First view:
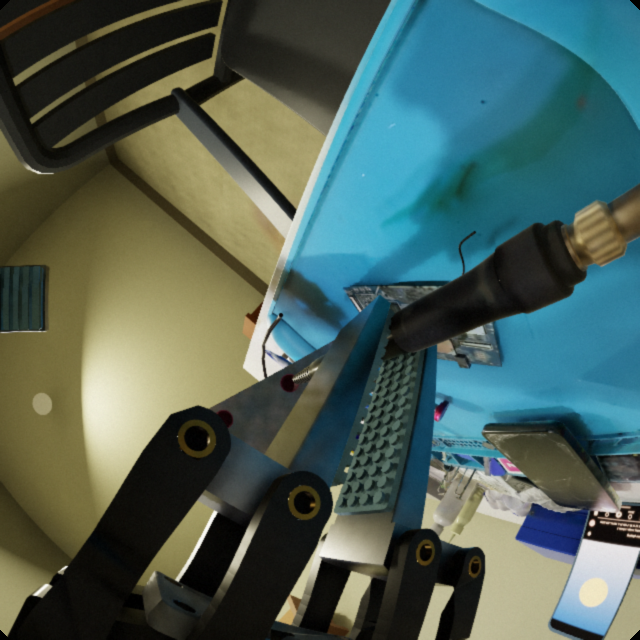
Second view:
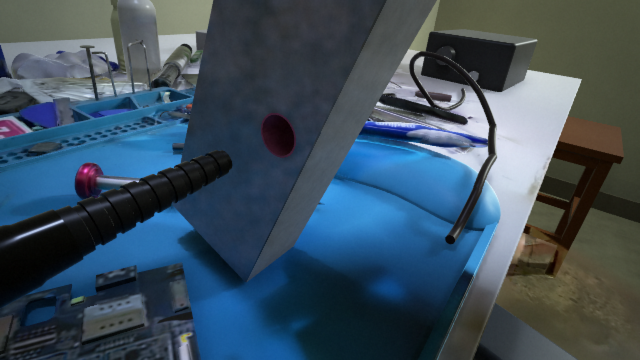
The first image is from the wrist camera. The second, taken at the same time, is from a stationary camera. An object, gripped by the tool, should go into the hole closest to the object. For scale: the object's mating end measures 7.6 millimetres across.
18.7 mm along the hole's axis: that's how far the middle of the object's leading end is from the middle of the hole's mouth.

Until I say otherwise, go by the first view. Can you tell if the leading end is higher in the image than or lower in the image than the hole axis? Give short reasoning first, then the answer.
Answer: Leading end at x=296, y=379, hole at x=289, y=383
Gap along the axis ≈ 18.7 mm
Pushed straight in, it lands at x=291, y=382
Its miss has a component of 1.1 px toward the top of the picture
Scale that way ≈ 1.42 px/mm
Offset = 1.1 / 1.42 = 0.8 mm
Final answer: higher
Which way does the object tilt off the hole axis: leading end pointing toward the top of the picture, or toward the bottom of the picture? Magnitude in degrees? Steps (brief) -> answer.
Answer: Leading end at x=296, y=379
50 mm back along its center line: x=328, y=366
If it were straight, that would be at x=316, y=370
The difference has a component of 4.7 px toward the top of the picture
At about 2.03 px/mm, that's 4.7 / 2.03 = 2.3 mm
Its rear end leans asin(2.3 / 50) = 3° that way, so its leading end points toward the bottom of the picture
Final answer: down, 3°
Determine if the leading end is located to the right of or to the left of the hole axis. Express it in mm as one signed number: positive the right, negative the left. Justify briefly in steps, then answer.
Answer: Leading end at x=296, y=379, hole at x=289, y=383
Gap along the axis ≈ 18.7 mm
Pushed straight in, it lands at x=291, y=382
Its miss has a component of 1.9 px to the right
Scale that way ≈ 1.41 px/mm
Offset = 1.9 / 1.41 = 1.3 mm
Final answer: 1.3
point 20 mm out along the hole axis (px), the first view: x=295, y=380
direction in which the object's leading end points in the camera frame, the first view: [-0.38, 0.31, 0.87]
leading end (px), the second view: x=226, y=159
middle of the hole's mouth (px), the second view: x=277, y=135
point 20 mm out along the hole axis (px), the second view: x=223, y=156
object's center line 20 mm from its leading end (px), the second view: x=150, y=195
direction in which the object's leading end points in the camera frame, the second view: [0.63, -0.42, 0.65]
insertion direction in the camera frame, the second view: [0.57, -0.35, 0.74]
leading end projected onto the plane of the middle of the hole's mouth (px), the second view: x=276, y=139
